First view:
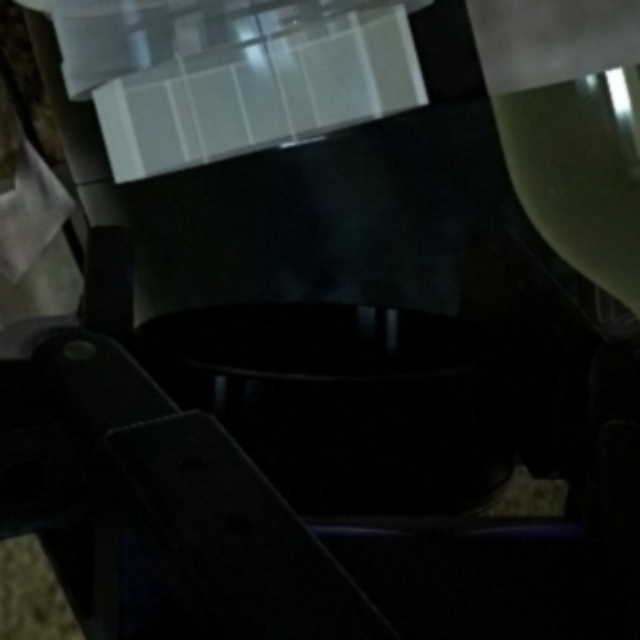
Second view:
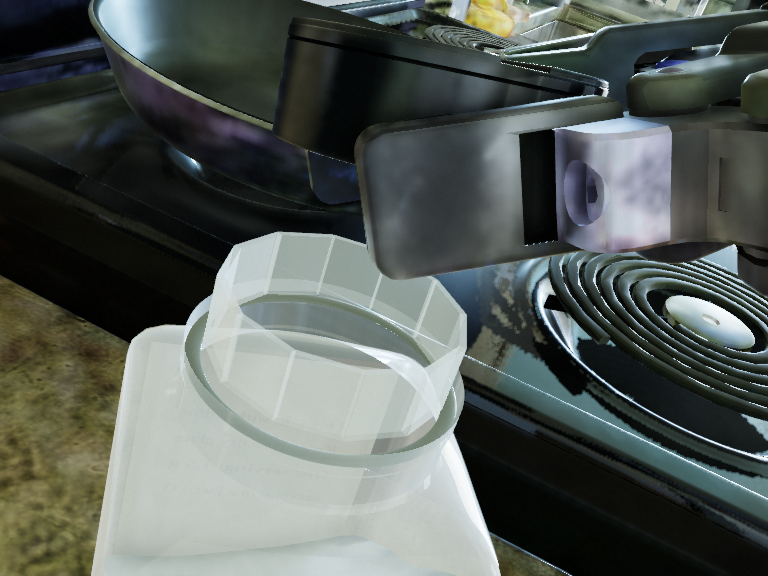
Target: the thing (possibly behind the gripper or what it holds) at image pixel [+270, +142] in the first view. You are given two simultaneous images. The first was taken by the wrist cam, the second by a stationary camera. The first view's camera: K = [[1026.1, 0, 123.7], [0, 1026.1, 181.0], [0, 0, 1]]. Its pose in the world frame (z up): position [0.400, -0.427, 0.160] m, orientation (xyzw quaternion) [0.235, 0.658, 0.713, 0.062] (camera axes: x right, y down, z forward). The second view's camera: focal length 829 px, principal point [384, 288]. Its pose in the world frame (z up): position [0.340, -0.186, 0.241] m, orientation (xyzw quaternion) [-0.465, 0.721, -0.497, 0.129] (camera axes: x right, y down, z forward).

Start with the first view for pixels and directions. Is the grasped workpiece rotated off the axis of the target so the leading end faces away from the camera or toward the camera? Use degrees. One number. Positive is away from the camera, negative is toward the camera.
0
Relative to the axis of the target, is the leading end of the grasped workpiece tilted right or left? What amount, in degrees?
Right, 14°
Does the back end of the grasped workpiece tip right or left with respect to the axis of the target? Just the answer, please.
Left
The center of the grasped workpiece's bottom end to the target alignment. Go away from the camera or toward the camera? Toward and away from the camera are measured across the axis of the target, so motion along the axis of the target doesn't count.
Away
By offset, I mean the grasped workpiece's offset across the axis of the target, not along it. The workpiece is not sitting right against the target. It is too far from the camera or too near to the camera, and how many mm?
Too near to the camera, by 7 mm.
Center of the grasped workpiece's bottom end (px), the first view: [316, 333]
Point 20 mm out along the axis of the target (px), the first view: [303, 268]
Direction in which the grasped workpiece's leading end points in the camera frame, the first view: [-0.01, -1.00, -0.06]
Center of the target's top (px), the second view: [347, 295]
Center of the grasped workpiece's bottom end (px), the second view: [426, 161]
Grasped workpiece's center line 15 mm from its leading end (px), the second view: [444, 76]
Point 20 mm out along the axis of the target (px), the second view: [375, 201]
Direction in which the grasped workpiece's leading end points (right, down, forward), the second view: [-0.20, 0.95, 0.26]
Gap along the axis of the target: 29 mm
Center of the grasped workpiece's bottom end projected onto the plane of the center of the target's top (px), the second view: [381, 296]
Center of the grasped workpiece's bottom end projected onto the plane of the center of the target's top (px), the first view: [267, 144]
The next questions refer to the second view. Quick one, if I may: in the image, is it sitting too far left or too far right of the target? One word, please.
right
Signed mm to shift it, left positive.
6 mm
